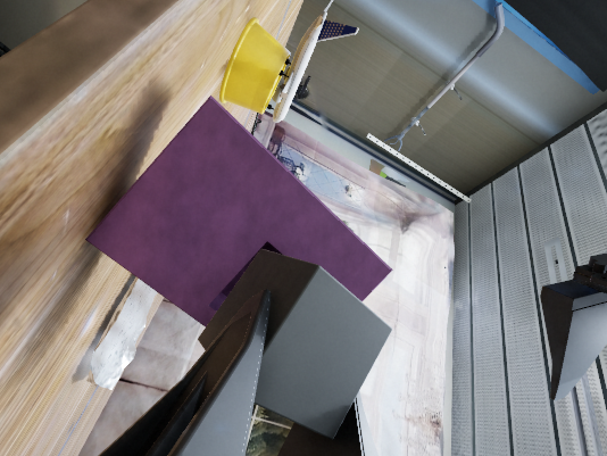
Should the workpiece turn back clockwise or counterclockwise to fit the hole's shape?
clockwise
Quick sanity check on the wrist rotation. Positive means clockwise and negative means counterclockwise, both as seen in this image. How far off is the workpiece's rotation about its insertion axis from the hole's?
-1.8°
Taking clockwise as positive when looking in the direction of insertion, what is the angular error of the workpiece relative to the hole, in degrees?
-1.8°
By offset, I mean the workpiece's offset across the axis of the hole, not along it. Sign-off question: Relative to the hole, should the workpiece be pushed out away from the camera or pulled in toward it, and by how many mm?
Out away from the camera, 4.9 mm
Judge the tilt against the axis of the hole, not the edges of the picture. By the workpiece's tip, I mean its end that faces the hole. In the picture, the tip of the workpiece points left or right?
left
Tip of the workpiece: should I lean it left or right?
Right.
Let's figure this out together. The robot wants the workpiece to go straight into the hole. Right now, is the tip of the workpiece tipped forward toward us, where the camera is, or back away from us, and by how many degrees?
Back away from us, 4.0 degrees.
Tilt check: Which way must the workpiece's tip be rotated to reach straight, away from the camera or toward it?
The tip must be rotated 4.0° toward the camera.
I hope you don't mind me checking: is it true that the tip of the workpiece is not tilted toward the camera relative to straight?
Yes
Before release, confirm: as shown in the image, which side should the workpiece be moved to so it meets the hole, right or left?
Right
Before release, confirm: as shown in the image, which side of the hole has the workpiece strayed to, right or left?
Left
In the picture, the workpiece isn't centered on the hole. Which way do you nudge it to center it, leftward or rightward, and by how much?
Rightward, 2.1 mm
